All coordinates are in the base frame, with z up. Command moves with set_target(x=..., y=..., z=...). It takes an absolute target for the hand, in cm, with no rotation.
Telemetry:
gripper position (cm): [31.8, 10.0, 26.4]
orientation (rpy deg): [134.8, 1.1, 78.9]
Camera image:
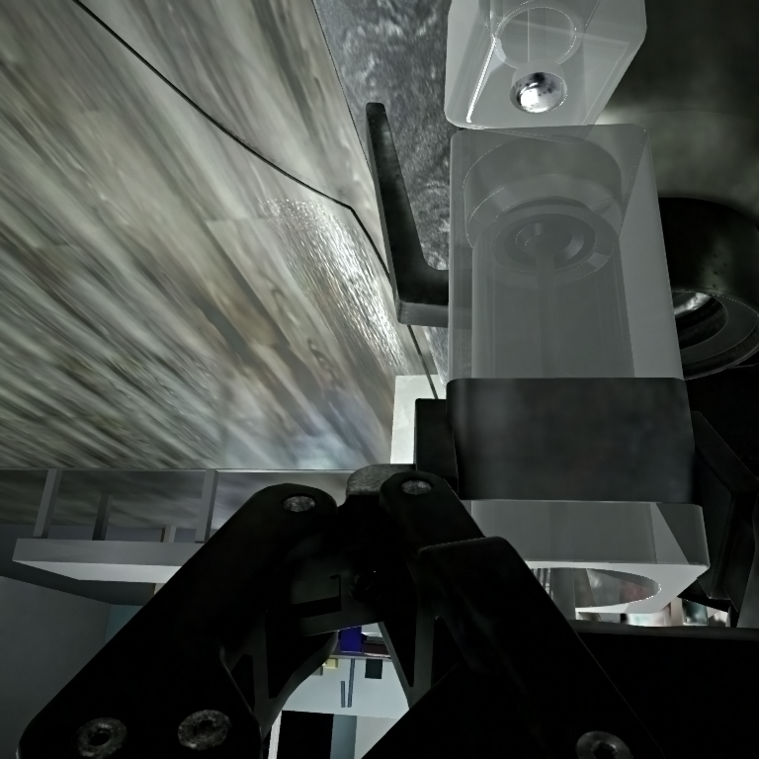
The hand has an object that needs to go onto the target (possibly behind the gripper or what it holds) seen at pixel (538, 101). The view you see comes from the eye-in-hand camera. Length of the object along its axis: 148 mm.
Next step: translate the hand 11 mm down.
set_target(x=31.8, y=10.0, z=25.3)
